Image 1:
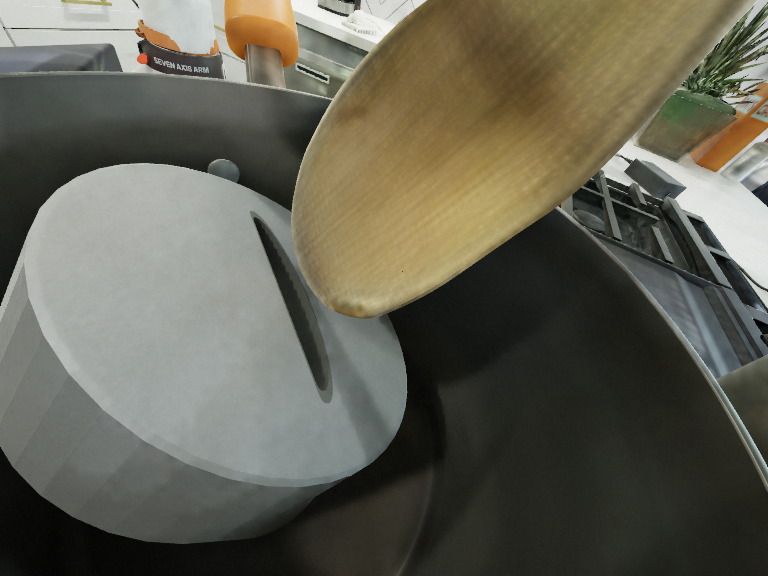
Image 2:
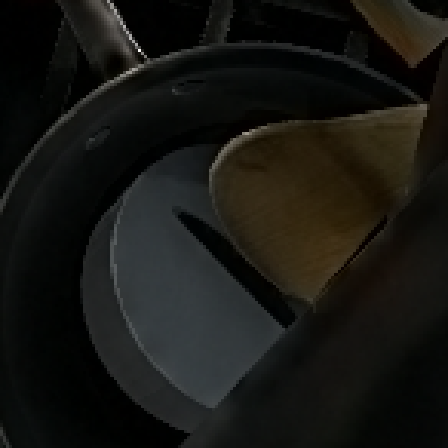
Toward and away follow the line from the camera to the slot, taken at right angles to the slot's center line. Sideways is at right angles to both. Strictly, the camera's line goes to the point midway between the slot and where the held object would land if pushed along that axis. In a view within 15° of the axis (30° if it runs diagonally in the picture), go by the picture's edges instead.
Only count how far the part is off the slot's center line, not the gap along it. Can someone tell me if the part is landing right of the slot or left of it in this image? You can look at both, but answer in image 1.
It's landing left of it.
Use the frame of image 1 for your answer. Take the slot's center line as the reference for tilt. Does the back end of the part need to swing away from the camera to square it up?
Yes
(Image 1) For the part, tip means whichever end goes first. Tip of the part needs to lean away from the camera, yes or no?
No
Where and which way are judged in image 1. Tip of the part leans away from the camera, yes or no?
Yes
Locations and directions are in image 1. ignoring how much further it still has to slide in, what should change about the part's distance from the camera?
make it closer
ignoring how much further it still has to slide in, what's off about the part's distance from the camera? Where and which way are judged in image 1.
it's too far
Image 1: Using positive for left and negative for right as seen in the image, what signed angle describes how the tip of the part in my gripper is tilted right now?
4°
